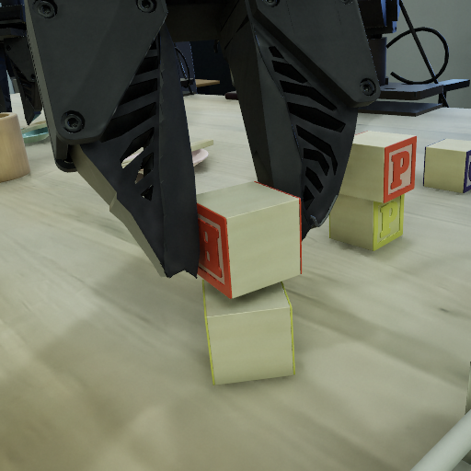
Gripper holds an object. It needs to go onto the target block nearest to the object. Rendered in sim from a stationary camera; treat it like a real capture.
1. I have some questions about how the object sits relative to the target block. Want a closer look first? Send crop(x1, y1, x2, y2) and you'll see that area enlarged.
crop(180, 160, 390, 370)
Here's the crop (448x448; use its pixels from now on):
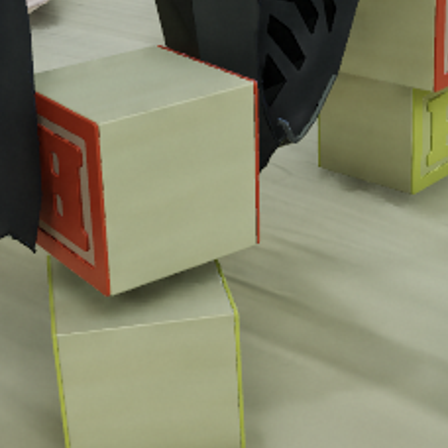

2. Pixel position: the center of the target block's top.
(136, 281)

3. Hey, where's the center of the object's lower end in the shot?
(139, 239)

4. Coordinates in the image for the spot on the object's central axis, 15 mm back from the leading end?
(134, 159)

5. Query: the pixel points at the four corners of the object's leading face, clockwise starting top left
(23, 234), (165, 191), (260, 244), (107, 298)

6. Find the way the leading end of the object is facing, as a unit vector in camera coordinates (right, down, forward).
[0.06, 0.93, 0.37]

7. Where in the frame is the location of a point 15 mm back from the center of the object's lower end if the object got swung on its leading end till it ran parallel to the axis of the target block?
(132, 159)

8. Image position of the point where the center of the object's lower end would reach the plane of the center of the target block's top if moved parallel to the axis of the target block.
(142, 270)

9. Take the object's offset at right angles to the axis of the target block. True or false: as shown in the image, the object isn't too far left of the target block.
True

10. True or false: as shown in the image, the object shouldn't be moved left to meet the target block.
False

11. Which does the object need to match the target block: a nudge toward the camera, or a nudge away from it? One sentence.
It needs a nudge toward the camera.

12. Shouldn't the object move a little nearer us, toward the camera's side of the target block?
Yes

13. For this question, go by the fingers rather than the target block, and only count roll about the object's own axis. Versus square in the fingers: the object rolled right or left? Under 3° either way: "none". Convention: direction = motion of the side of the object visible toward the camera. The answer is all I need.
right

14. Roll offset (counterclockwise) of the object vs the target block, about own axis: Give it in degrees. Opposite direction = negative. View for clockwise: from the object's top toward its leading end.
26

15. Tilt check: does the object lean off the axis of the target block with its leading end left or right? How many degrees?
1° left

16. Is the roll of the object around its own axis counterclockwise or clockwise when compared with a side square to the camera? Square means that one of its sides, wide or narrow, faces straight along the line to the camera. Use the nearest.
counterclockwise
